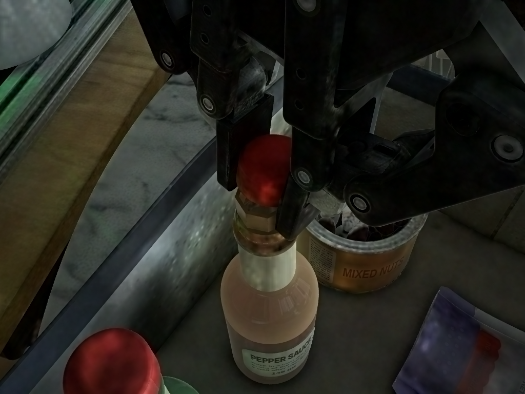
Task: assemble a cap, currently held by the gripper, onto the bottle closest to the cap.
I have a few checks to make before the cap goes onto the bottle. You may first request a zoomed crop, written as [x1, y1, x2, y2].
[210, 110, 340, 240]
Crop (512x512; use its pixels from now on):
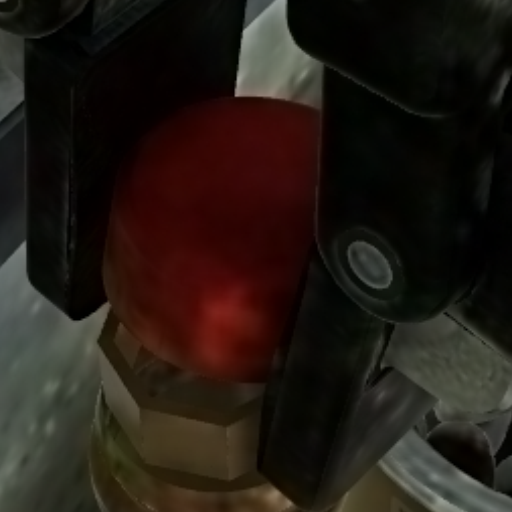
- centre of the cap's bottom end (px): [243, 279]
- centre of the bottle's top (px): [211, 329]
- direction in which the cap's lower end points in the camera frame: [-0.07, 0.58, 0.81]
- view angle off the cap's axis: 37.9°
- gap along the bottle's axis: 1.9 mm
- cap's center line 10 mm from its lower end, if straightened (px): [241, 212]
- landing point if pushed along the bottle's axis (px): [244, 291]
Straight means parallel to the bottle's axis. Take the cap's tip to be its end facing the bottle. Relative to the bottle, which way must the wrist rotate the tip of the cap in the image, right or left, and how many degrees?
Right, 5.8 degrees
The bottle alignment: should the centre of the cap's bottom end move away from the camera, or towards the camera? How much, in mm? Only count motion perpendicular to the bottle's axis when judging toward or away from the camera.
towards, 4.1 mm
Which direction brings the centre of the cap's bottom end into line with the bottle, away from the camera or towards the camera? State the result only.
towards
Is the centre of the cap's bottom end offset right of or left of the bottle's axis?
right
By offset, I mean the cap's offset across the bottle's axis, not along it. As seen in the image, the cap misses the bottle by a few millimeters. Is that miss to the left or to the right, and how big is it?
To the right, 3.2 mm
